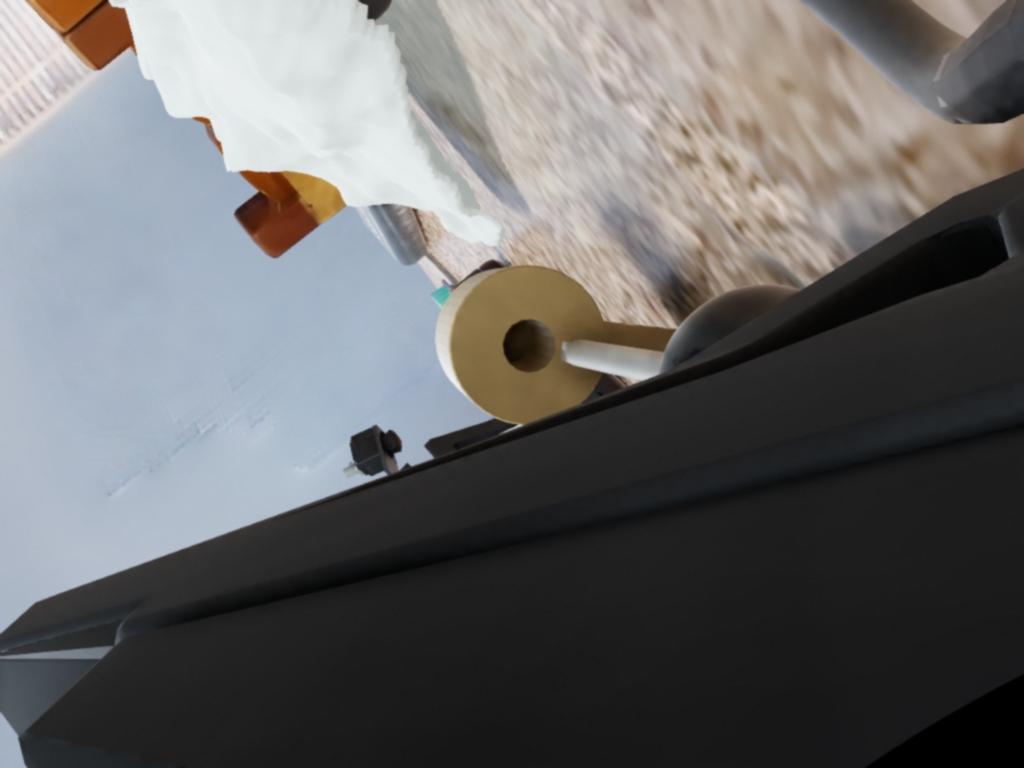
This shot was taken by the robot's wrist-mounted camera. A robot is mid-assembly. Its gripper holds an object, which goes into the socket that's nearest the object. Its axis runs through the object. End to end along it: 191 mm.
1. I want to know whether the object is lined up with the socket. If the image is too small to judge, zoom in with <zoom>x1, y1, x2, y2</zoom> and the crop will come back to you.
<zoom>430, 280, 660, 510</zoom>
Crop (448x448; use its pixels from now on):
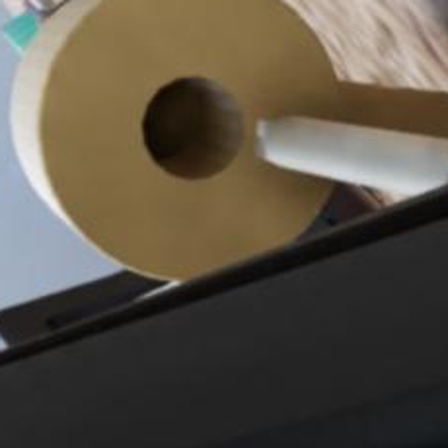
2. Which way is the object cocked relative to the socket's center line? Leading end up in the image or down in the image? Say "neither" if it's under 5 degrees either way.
neither
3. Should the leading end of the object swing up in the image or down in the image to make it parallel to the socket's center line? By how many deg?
0 degrees
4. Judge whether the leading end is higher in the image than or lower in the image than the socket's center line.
lower
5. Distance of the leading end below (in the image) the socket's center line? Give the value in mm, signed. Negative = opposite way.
0.8
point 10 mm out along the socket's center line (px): [208, 133]
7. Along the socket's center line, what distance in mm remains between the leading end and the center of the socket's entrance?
Can't tell exactly from nearly end-on: roughly 0 to 14 mm. A look from the side would help.
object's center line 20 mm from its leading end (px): [322, 147]
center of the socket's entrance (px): [193, 128]
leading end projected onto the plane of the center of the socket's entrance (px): [258, 135]
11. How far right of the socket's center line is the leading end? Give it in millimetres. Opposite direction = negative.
6.6
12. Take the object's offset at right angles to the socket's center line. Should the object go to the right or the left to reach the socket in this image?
The left
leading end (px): [261, 136]
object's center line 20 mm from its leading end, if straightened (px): [300, 148]
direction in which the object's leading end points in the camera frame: [-0.24, -0.08, 0.97]
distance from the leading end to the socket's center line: 6.6 mm
